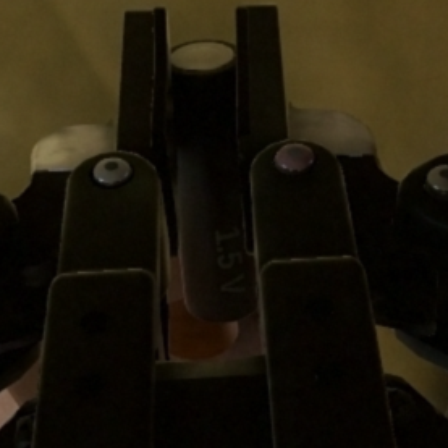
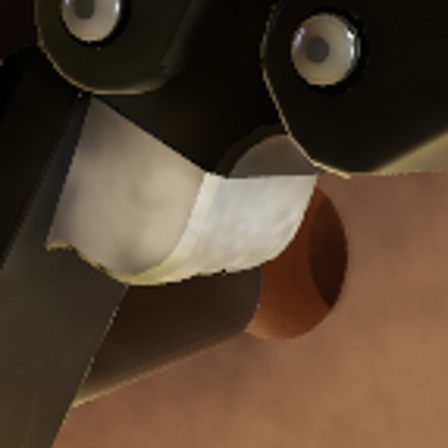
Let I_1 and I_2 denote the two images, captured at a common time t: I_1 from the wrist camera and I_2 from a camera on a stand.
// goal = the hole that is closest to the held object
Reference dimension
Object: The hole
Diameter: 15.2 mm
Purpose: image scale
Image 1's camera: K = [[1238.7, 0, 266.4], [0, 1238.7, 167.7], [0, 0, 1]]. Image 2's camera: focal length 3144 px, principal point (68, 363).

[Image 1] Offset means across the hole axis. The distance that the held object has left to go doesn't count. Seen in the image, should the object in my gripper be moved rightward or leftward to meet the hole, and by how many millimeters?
Leftward, 5.1 mm
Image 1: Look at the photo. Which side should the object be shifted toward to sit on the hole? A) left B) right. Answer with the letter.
A
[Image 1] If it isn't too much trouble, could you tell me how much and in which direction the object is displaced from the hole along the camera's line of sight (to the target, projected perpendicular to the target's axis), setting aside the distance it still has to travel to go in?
4.6 mm away from the camera
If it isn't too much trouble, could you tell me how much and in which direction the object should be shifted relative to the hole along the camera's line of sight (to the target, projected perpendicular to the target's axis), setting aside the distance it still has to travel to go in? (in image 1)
4.6 mm toward the camera
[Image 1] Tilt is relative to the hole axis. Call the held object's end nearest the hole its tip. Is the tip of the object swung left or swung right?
It's swung right.
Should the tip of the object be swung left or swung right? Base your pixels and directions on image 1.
It should be swung left.
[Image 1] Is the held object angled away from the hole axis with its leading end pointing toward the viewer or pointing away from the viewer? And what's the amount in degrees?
Toward, 8.6 degrees
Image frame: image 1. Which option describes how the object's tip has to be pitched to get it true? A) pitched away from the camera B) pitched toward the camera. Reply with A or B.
A
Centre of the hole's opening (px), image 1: (195, 327)
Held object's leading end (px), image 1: (224, 306)
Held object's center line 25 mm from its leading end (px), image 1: (214, 189)
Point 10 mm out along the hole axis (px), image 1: (196, 288)
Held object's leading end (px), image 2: (207, 266)
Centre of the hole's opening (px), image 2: (275, 255)
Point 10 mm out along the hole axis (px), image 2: (211, 257)
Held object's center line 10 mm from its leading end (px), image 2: (144, 290)
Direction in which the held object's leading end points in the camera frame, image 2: [0.59, -0.23, 0.77]
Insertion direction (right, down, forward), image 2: [0.61, -0.05, 0.79]
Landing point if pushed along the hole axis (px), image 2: (213, 266)
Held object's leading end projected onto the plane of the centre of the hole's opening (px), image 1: (224, 309)
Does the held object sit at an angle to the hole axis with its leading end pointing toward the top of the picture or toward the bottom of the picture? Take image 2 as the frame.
Up
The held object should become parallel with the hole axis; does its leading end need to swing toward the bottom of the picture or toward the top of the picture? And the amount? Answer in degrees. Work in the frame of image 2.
Down, 10.4 degrees
